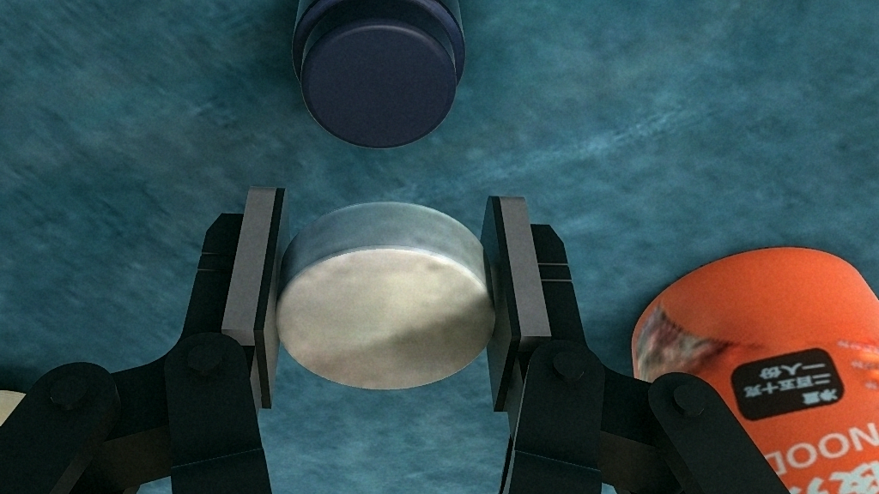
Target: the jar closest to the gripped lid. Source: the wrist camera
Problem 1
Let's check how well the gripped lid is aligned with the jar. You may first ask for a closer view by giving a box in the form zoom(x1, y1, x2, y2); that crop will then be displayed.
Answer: zoom(170, 0, 650, 480)
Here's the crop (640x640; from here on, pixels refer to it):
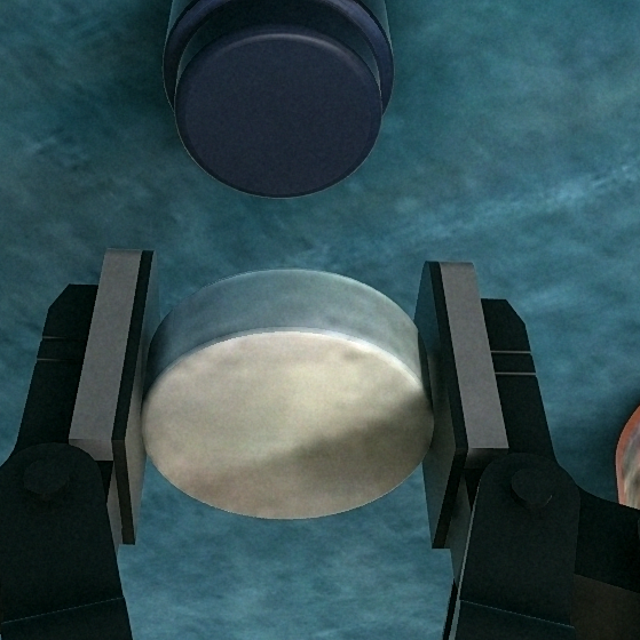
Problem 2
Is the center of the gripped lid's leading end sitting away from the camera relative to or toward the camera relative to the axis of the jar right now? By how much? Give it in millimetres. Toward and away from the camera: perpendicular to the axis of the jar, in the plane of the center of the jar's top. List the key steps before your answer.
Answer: Leading end at x=288, y=368, jar at x=278, y=121
Gap along the axis ≈ 44.7 mm
Pushed straight on, it lands at x=288, y=177
Its miss has a component of 55.3 px away from the camera
Scale that way ≈ 4.83 px/mm
Offset = 55.3 / 4.83 = 11.4 mm
Final answer: 11.4 mm away
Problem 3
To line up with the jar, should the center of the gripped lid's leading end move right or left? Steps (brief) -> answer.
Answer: Leading end at x=288, y=368, jar at x=278, y=121
Gap along the axis ≈ 44.7 mm
Pushed straight on, it lands at x=288, y=177
Its miss has a component of 10.0 px right
Scale that way ≈ 5.94 px/mm
Offset = 10.0 / 5.94 = 1.7 mm
Final answer: Left
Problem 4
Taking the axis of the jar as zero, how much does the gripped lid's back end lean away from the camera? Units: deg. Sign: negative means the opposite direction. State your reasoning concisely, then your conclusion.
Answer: If it were straight, the gripped lid would be seen about 48° from end-on
It's seen about 47° from end-on
Its back end leans 48 - 47 = 1° toward the camera, so its leading end points away from the camera
Final answer: -1
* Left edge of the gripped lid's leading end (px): x=147, y=368
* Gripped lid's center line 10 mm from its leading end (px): x=288, y=421
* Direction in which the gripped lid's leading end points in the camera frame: [-0.04, -0.71, 0.71]
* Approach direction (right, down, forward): [-0.04, -0.71, 0.70]
